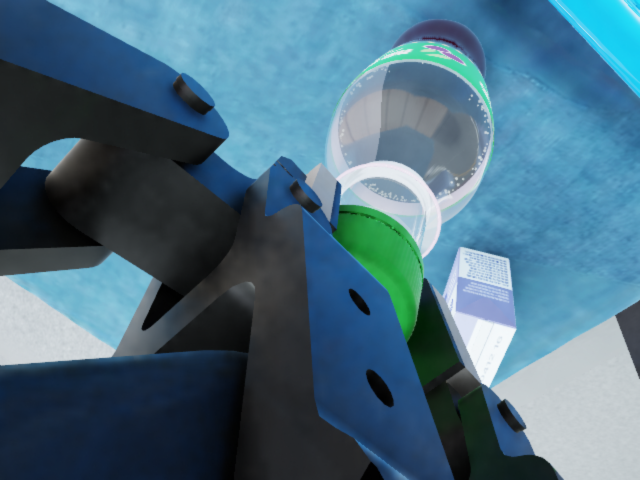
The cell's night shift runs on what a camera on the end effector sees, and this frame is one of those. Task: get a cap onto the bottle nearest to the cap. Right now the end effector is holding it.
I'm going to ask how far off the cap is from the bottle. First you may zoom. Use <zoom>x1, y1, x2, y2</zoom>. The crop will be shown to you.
<zoom>190, 110, 420, 340</zoom>
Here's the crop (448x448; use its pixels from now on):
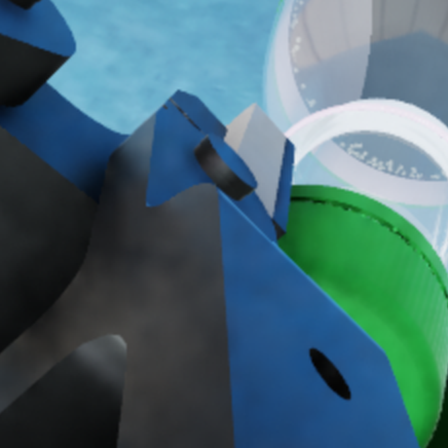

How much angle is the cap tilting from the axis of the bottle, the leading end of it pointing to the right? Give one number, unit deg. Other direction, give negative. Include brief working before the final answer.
Leading end at (318, 306)
10 mm back along its center line: (300, 355)
If it were straight, that would be at (298, 357)
The difference has a component of 1.8 px to the right
At about 9.57 px/mm, that's 1.8 / 9.57 = 0.2 mm
Its back end leans asin(0.2 / 10) = 1° that way, so its leading end points to the left
Final answer: -1

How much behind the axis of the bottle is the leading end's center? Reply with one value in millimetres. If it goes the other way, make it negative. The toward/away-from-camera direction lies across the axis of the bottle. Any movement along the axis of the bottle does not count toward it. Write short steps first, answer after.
Leading end at (318, 306), bottle at (345, 275)
Gap along the axis ≈ 12.3 mm
Pushed straight on, it lands at (340, 253)
Its miss has a component of 18.9 px toward the viewer
Scale that way ≈ 6.7 px/mm
Offset = 18.9 / 6.7 = 2.8 mm
Final answer: -2.8

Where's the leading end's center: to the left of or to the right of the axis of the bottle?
left

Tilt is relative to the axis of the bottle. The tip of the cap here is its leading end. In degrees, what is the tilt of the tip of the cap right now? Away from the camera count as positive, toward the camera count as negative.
+2°

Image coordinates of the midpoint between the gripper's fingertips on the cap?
(310, 307)

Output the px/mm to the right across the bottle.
7.9

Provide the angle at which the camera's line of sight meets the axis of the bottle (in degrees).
33

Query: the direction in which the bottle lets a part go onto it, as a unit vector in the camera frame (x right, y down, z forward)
[0.27, -0.49, 0.82]

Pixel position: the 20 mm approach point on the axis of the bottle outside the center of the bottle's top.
(310, 369)

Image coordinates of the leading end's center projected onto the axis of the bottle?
(325, 330)
